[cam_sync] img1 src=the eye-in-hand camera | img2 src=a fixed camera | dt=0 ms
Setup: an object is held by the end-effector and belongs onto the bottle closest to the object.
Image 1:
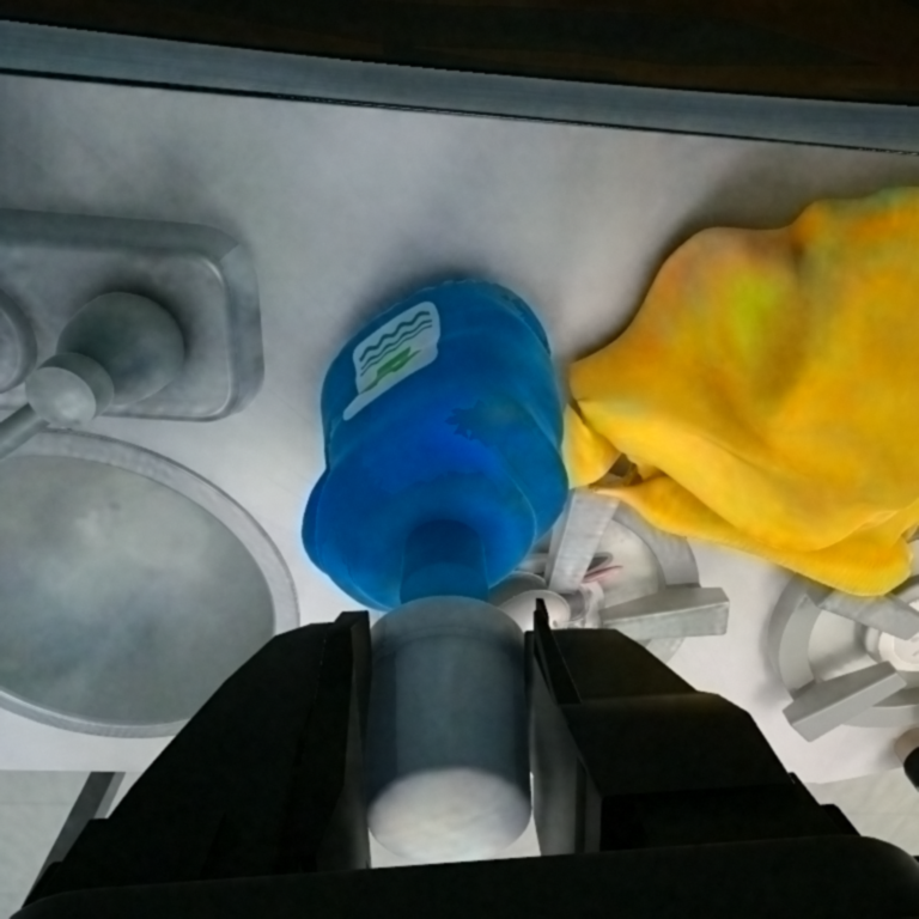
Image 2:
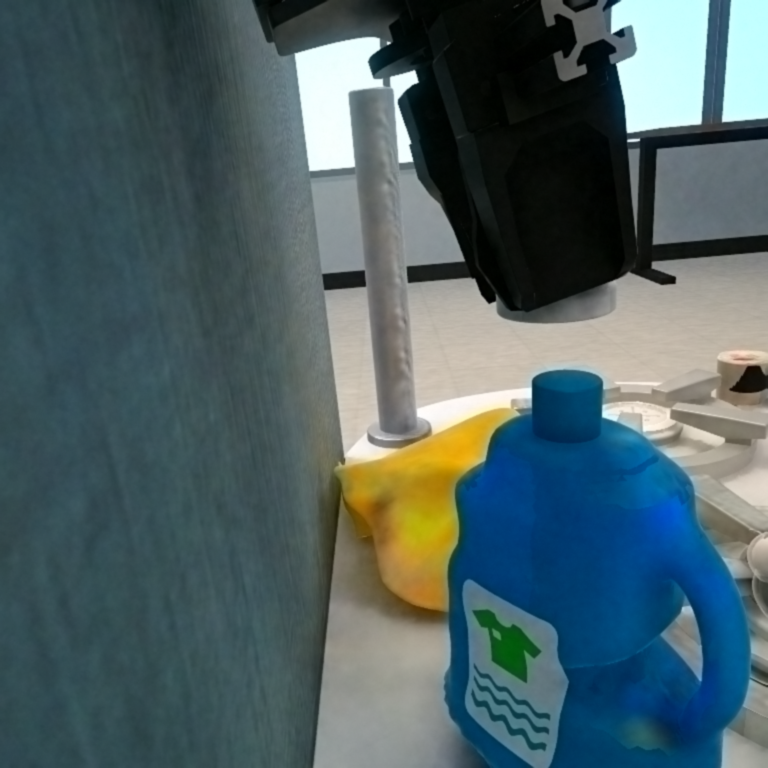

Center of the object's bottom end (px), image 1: (444, 658)
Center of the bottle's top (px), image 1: (444, 597)
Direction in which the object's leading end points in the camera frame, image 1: [-0.04, -0.48, 0.88]
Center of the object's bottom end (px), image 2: (555, 310)
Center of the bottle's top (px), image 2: (566, 379)
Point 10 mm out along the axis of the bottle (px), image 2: (567, 336)
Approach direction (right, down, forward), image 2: [0.09, 0.95, 0.31]
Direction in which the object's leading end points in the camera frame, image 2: [0.10, 0.95, 0.31]
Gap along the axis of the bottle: 16.1 mm
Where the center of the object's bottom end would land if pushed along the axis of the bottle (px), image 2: (555, 380)
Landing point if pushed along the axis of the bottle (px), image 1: (443, 585)

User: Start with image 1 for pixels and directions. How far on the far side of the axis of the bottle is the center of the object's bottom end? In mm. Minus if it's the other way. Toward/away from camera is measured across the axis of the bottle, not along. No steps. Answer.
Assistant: -2.7

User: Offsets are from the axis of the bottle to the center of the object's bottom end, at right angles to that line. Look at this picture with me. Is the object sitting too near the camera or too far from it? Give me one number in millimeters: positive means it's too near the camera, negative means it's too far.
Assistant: +2.7 mm

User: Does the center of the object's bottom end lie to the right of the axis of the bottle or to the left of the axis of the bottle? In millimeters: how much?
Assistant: 0.2 mm left

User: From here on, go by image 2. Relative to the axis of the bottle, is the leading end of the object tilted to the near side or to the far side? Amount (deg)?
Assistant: 0°

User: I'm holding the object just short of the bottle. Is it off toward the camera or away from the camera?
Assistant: It's off toward the camera.

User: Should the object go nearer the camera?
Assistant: No
